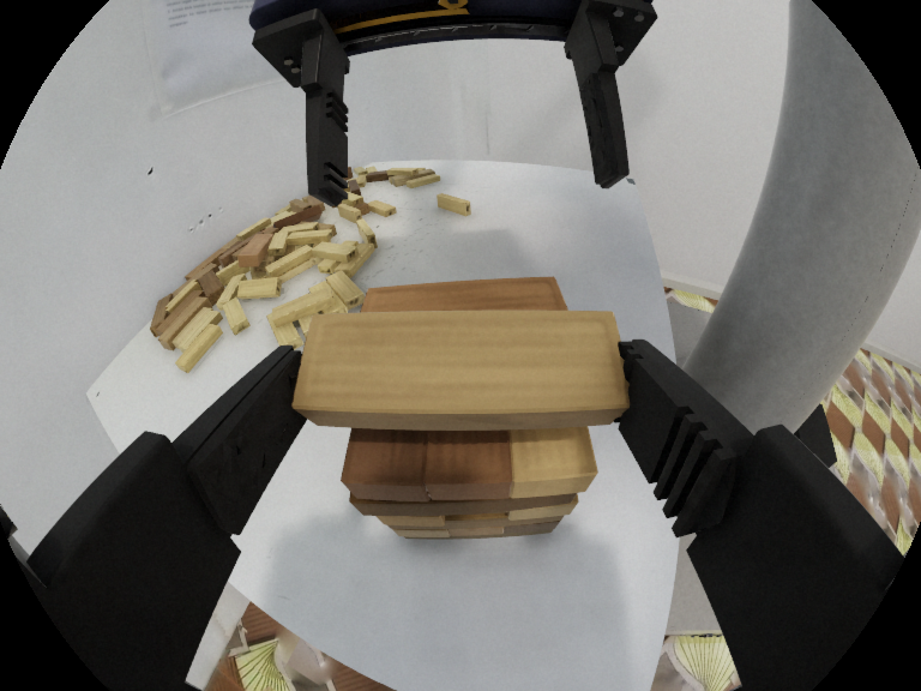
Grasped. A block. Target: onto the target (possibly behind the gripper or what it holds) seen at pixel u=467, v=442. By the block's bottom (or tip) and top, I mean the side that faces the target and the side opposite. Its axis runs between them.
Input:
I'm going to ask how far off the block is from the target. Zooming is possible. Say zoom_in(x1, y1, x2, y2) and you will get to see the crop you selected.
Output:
zoom_in(270, 170, 770, 670)
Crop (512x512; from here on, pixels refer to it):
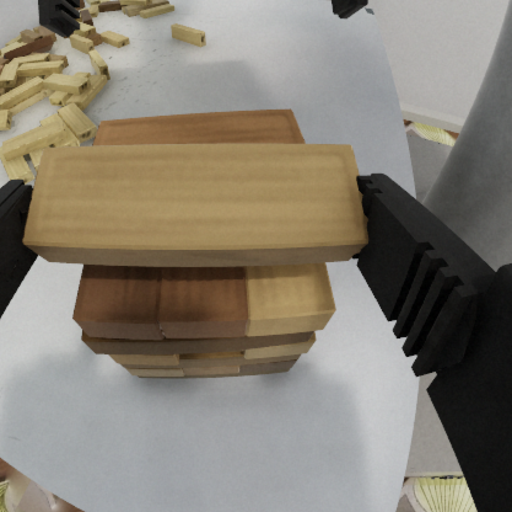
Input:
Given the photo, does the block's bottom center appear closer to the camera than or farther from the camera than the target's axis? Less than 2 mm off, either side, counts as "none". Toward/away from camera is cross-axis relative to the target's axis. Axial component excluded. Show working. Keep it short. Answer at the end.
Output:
Bottom at [197, 218], target at [202, 279]
Gap along the axis ≈ 19.0 mm
Pushed straight on, it lands at [202, 264]
Its miss has a component of 15.1 px farther from the camera
Scale that way ≈ 3.33 px/mm
Offset = 15.1 / 3.33 = 4.5 mm
Final answer: farther
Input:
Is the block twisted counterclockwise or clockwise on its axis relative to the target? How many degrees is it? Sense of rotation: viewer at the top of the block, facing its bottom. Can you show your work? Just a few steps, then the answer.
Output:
Across its bottom, its midline runs from [54, 217] to [342, 215]
Matched to the target, that would run from [54, 220] to [341, 212]
So it's rolled about 1° clockwise
Final answer: 1° clockwise
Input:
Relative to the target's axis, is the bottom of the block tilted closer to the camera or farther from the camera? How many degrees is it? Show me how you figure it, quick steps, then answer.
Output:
If it were straight, the block would be seen about 39° from end-on
It's seen about 22° from end-on
Its top leans 39 - 22 = 17° closer to the camera, so its bottom points farther from the camera
Final answer: 17° farther
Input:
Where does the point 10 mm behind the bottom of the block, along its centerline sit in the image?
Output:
[196, 198]
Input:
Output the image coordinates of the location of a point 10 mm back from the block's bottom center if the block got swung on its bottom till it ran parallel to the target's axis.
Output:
[194, 186]
